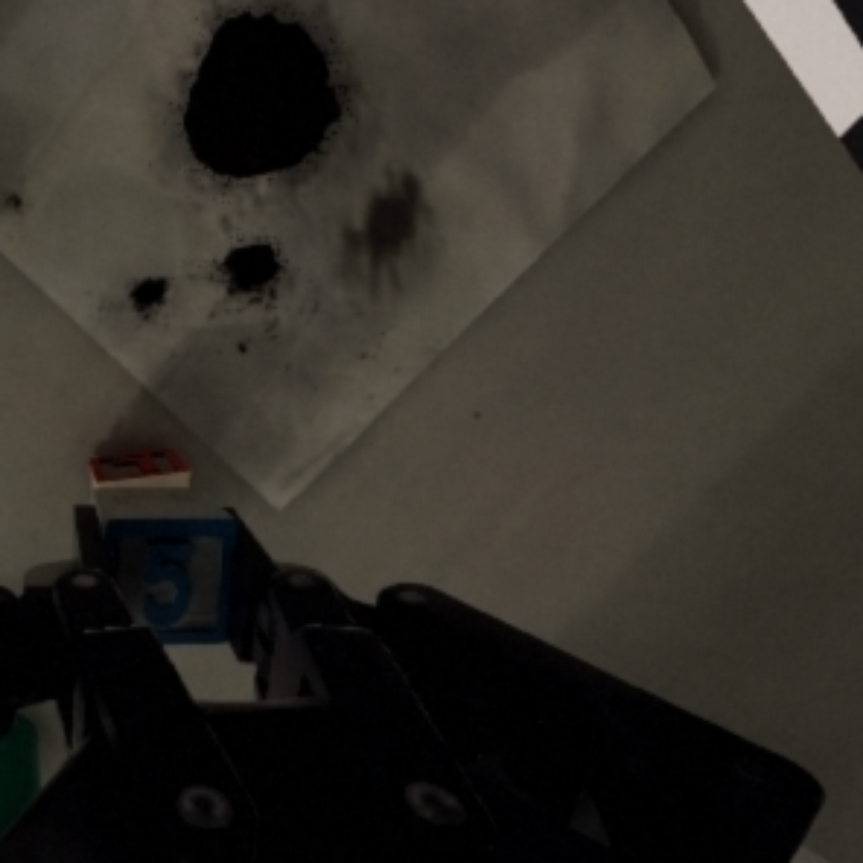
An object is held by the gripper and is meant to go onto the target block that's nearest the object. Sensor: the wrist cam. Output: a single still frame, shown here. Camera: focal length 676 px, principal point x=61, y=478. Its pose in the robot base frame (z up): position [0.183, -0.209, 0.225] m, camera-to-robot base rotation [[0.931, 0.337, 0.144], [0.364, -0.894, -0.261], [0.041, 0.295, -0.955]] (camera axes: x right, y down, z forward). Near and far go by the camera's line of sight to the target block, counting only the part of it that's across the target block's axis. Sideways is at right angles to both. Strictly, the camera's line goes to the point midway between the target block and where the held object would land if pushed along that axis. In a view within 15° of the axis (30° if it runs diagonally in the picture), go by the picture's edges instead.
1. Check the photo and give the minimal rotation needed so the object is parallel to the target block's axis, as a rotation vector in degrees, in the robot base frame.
[6, 1, 0]

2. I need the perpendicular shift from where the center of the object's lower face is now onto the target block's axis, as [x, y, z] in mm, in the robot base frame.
[7.5, -3.5, 0.0]

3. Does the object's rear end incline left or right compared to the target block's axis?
Right

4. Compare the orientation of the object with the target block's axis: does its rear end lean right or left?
Right

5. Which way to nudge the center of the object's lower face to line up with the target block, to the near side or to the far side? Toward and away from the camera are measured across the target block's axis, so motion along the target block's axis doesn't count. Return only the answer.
Far side

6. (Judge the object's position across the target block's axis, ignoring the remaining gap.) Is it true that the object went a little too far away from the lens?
No

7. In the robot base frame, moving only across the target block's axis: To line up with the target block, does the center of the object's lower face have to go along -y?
Yes

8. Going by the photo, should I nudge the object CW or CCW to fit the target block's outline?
Nudge it 8° CCW.

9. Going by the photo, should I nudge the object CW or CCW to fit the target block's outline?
Nudge it 8° CCW.

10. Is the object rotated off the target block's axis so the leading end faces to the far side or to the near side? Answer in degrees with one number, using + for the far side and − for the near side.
5
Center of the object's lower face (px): x=145, y=542
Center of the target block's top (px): x=147, y=522
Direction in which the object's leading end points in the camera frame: [-0.05, -0.20, 0.98]
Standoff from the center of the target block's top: 29.8 mm
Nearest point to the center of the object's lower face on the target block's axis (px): x=165, y=562
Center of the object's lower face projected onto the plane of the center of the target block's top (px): x=129, y=504
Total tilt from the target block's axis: 6°
